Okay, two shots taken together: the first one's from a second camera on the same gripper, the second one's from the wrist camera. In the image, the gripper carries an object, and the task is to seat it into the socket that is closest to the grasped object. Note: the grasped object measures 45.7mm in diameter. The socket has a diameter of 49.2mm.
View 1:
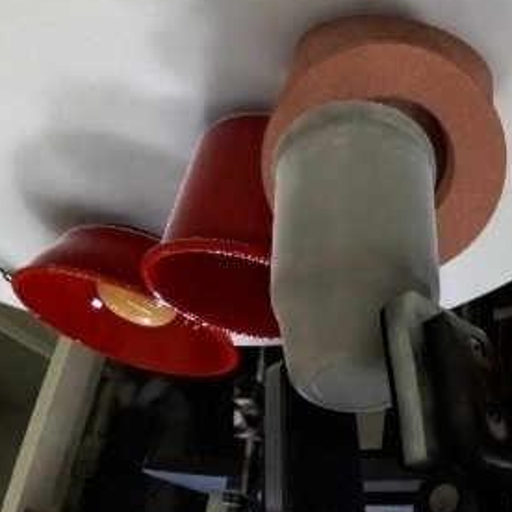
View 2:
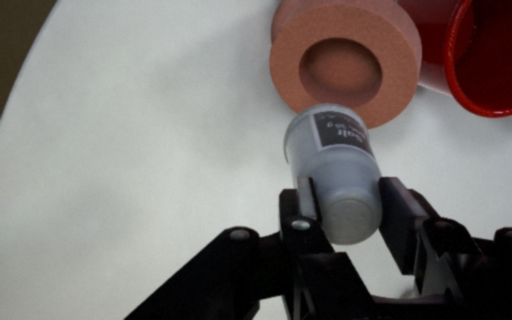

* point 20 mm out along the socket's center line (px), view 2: (331, 96)
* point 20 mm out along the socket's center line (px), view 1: (389, 177)
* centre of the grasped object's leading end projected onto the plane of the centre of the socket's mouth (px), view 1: (352, 141)
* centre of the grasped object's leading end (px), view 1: (353, 165)

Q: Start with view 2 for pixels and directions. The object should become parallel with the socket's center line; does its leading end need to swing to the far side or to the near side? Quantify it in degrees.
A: 24° to the near side
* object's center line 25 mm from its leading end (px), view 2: (331, 163)

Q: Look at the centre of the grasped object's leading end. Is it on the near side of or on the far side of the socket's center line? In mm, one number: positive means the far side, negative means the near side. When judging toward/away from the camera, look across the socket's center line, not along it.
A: 13
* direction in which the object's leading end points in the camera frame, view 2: [0.03, -0.46, 0.89]
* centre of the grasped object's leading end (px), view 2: (325, 142)
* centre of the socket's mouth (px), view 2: (339, 75)
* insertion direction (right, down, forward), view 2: [0.35, -0.70, 0.63]
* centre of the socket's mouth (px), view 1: (385, 165)
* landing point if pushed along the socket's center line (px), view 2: (341, 95)

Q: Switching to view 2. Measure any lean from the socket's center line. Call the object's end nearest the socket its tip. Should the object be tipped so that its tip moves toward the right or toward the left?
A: Its tip should move toward the right.

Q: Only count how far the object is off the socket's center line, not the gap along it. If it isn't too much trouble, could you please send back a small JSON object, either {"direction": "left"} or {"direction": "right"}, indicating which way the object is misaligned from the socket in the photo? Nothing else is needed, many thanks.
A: {"direction": "right"}

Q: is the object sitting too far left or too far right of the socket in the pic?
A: too far right

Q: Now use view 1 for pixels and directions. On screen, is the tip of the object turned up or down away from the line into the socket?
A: up
